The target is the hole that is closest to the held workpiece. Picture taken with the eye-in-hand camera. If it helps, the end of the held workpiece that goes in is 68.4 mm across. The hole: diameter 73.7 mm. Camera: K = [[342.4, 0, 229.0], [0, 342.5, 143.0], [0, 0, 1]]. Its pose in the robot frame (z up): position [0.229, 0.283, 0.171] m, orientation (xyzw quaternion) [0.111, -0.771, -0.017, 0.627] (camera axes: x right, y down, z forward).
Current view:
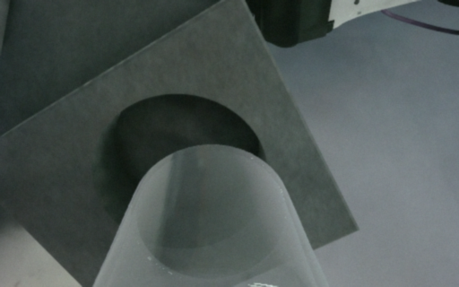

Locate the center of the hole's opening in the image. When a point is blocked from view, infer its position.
(181, 179)
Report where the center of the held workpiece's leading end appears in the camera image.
(211, 218)
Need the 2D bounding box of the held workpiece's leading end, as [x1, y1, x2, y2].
[130, 144, 290, 281]
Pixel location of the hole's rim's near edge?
(188, 94)
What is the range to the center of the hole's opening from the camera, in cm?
14.7 cm
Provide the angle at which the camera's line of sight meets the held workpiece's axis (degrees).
33°
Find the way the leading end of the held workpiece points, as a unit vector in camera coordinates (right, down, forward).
[-0.05, -0.35, 0.94]
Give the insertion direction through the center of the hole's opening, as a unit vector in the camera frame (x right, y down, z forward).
[-0.03, -0.40, 0.92]
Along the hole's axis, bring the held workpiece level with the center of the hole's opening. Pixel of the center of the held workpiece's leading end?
(211, 211)
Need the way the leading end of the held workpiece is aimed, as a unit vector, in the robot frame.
[-0.85, -0.43, -0.31]
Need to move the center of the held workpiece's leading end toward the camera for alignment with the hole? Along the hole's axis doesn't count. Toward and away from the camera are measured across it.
Yes
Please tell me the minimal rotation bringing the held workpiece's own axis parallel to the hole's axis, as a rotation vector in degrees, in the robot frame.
[-1, 0, 3]
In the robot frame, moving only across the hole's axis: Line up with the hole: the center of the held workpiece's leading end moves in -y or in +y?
-y
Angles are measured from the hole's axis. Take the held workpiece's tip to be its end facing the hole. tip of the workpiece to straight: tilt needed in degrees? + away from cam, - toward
-3°
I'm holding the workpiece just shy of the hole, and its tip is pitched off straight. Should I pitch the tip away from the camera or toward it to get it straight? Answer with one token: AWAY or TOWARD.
TOWARD
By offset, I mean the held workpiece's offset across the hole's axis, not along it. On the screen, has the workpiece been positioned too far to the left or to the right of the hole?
It has been positioned too far to the right.
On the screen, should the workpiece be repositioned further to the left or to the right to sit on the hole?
It should be repositioned further to the left.
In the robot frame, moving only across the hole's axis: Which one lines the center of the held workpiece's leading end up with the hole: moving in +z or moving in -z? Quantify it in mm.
-z, 13.2 mm
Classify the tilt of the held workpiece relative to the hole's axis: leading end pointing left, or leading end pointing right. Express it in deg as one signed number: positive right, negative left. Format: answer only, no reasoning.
-1
